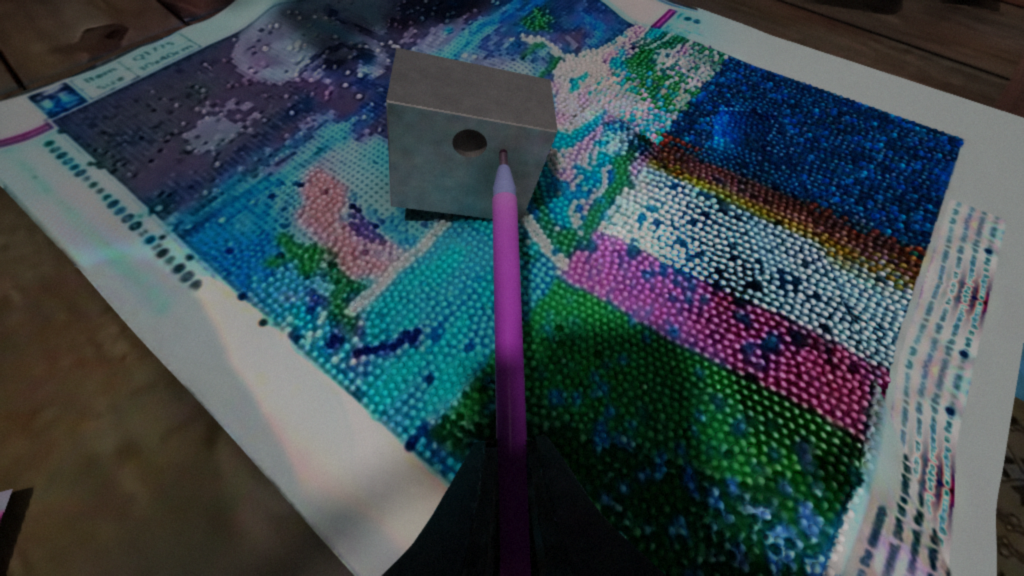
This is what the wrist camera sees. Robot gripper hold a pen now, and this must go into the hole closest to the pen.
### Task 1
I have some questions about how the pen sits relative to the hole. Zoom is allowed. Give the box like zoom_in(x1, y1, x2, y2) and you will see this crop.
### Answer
zoom_in(400, 80, 560, 240)
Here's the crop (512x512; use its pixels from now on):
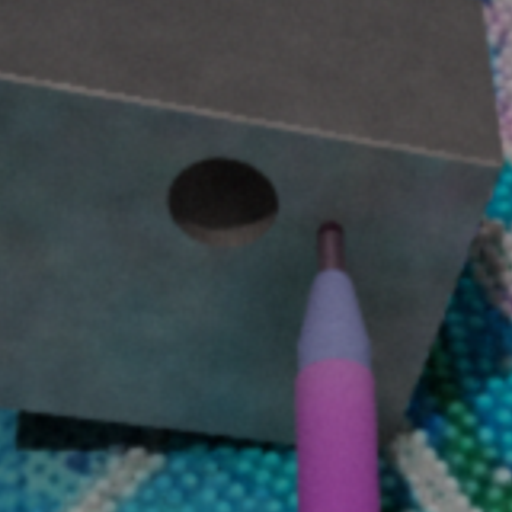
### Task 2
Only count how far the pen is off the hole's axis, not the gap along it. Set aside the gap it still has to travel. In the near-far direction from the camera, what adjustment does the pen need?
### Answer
Move it nearer the camera.
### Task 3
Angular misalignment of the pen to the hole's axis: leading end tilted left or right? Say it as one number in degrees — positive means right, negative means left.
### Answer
0
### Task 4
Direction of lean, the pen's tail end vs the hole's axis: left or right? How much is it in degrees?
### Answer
0°
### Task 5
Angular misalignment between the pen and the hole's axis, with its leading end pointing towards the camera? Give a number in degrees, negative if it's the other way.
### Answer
11
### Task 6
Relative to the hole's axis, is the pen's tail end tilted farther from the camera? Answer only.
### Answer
yes
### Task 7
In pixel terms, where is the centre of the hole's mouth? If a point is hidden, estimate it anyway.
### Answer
(223, 204)
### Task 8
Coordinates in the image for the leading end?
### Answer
(330, 228)
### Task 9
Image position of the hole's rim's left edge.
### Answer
(168, 203)
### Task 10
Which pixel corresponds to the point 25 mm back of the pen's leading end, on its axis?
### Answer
(337, 464)
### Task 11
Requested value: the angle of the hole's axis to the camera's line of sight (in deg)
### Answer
40°
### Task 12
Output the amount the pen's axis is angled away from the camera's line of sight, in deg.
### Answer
52°
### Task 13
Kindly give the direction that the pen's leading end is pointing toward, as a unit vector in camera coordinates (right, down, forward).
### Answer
[-0.03, -0.95, 0.33]
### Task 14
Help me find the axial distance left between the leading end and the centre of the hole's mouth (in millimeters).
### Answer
0.5 mm
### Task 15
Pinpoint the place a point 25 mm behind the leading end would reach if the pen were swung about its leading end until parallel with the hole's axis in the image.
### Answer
(337, 433)
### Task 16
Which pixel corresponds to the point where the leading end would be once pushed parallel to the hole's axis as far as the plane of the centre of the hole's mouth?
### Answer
(330, 225)
